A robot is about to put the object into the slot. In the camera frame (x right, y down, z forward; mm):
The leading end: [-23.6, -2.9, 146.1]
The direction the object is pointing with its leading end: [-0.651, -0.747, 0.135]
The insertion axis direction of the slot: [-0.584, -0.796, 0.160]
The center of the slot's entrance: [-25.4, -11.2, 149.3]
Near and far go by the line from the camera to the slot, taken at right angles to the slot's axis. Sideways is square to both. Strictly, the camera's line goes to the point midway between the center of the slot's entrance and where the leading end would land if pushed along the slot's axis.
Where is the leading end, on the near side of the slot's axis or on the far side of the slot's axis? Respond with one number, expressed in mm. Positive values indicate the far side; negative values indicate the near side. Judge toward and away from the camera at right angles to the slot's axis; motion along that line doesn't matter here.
-1.5

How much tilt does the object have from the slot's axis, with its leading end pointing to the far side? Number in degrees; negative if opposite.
-1

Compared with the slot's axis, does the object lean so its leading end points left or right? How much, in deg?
5° left

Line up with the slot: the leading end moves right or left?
Right
